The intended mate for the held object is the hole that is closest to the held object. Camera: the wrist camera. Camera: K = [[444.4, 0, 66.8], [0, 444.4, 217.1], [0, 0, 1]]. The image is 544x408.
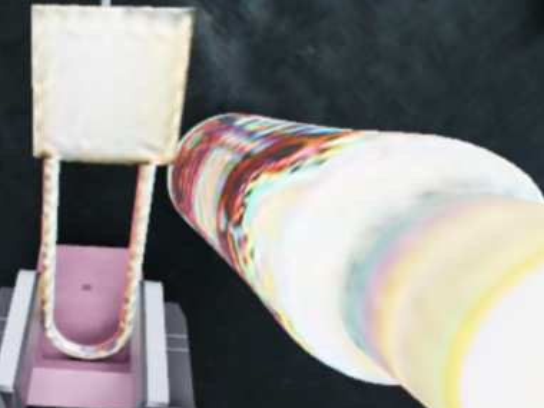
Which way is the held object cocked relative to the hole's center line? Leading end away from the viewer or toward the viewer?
Toward
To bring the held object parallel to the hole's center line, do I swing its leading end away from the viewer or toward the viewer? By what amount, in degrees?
Away, 5.4°
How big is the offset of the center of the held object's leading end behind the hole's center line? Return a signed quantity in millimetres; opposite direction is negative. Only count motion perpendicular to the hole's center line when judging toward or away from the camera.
-4.9
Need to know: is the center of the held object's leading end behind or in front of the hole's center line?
In front
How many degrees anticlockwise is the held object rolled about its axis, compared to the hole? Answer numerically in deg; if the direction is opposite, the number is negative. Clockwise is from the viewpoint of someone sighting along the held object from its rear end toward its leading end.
-3.9
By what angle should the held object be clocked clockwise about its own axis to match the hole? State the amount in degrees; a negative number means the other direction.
-3.9
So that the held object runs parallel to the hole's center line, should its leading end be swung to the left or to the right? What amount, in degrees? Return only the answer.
Left, 0.9°
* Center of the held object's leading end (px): [84, 356]
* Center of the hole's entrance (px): [84, 355]
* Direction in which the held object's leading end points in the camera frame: [-0.02, 0.90, 0.43]
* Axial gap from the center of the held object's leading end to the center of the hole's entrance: 5.0 mm
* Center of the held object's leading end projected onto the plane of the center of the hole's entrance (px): [83, 366]
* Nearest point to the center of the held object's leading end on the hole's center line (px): [85, 345]
